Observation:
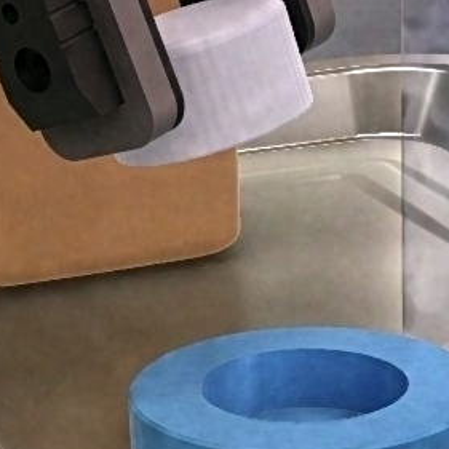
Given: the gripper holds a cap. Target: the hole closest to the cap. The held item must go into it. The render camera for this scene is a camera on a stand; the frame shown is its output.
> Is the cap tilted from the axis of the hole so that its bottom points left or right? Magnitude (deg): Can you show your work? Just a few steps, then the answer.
Bottom at [213, 129]
10 mm back along its center line: [193, 63]
If it were straight, that would be at [211, 60]
The difference has a component of 17.3 px left
At about 7.1 px/mm, that's 17.3 / 7.1 = 2.4 mm
Its top leans asin(2.4 / 10) = 14° that way, so its bottom points right
So: 14° right

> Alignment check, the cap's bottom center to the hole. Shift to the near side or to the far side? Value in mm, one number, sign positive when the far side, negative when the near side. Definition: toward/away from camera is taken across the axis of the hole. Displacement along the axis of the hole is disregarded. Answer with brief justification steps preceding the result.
Bottom at [213, 129], hole at [303, 383]
Gap along the axis ≈ 37.7 mm
Pushed straight in, it lands at [223, 376]
Its miss has a component of 10.0 px to the far side
Scale that way ≈ 2.39 px/mm
Offset = 10.0 / 2.39 = 4.2 mm
So: -4.2
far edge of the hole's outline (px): [300, 348]
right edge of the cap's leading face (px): [313, 100]
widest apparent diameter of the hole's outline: 209 px
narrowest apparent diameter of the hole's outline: 74 px
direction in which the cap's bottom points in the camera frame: [0.30, 0.91, 0.29]
